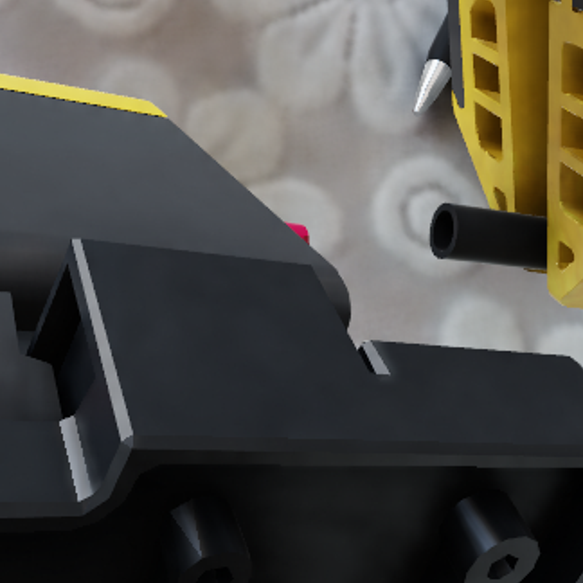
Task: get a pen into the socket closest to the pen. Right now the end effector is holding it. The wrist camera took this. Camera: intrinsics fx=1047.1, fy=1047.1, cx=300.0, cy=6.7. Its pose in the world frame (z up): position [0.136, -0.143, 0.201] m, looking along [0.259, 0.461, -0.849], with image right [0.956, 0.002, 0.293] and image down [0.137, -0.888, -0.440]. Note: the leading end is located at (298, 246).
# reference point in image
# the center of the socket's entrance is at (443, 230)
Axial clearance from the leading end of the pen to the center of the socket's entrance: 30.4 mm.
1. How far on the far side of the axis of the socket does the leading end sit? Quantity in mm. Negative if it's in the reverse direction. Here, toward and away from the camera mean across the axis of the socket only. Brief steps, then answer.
Leading end at (298, 246), socket at (443, 230)
Gap along the axis ≈ 30.4 mm
Pushed straight in, it lands at (449, 263)
Its miss has a component of 9.3 px nearer to the camera
Scale that way ≈ 2.77 px/mm
Offset = 9.3 / 2.77 = 3.4 mm
Answer: -3.4

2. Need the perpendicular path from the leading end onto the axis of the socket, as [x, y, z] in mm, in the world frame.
[-0.2, 6.6, -1.5]

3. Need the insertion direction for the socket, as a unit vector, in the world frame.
[0.99, 0.00, -0.12]

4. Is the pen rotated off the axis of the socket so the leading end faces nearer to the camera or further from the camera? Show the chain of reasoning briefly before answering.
If it were straight, the pen would be seen about 67° from end-on
It's seen about 59° from end-on
Its rear end leans 67 - 59 = 8° nearer to the camera, so its leading end points further from the camera
Answer: further

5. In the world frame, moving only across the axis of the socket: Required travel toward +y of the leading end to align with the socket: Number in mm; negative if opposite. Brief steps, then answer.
Move toward the bottom of the picture ≈ -5.9 mm, along [-0.03, -0.96, -0.29]
Move further from the camera ≈ 3.3 mm, along [-0.11, 0.29, -0.95]
y: -5.9 × -0.96 + 3.3 × 0.29 = 6.6 mm
Answer: 6.6
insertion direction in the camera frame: [0.92, 0.19, 0.36]
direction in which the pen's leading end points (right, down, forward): [0.85, 0.21, 0.48]
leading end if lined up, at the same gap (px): (294, 211)
